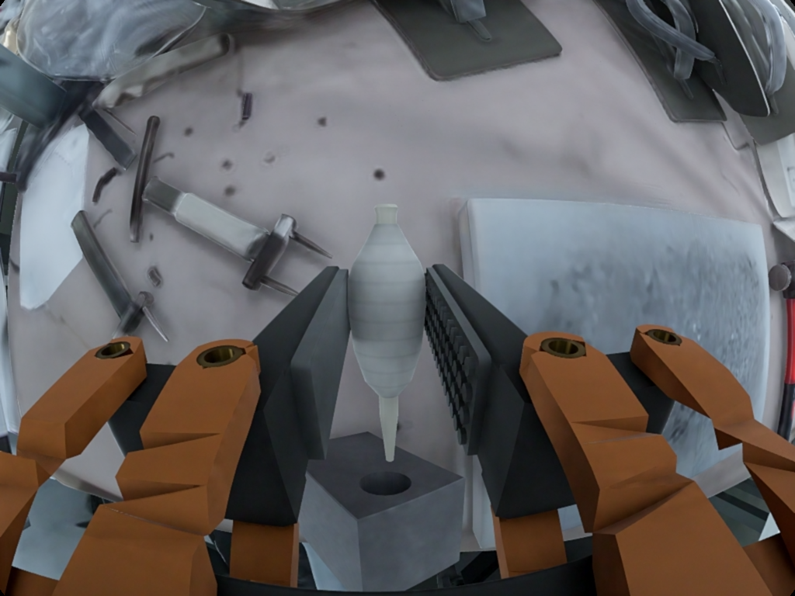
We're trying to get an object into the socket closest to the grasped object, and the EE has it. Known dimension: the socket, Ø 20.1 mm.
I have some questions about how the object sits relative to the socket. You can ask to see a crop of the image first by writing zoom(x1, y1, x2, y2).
zoom(260, 280, 530, 550)
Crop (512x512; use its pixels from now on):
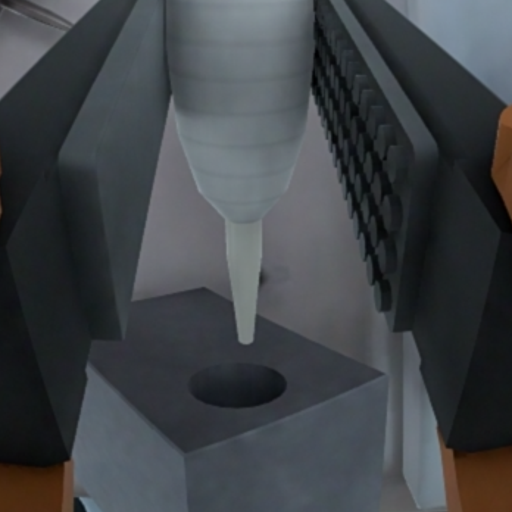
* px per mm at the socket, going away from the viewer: 2.3
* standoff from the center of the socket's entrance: 10.3 mm
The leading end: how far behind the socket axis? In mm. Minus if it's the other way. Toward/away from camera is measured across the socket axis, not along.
-0.1
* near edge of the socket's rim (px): (237, 408)
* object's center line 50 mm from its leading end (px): (241, 98)
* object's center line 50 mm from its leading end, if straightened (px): (242, 88)
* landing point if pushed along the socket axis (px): (246, 384)
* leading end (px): (246, 340)
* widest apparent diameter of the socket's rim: 99 px
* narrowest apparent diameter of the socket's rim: 45 px
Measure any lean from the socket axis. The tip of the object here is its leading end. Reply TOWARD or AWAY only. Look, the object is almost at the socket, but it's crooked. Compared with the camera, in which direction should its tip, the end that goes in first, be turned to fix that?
TOWARD
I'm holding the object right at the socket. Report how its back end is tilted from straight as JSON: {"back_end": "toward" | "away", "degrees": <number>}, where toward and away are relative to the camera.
{"back_end": "toward", "degrees": 12}
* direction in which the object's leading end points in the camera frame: [0.01, 0.99, 0.17]
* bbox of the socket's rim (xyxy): [187, 363, 286, 408]
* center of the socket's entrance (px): (237, 384)
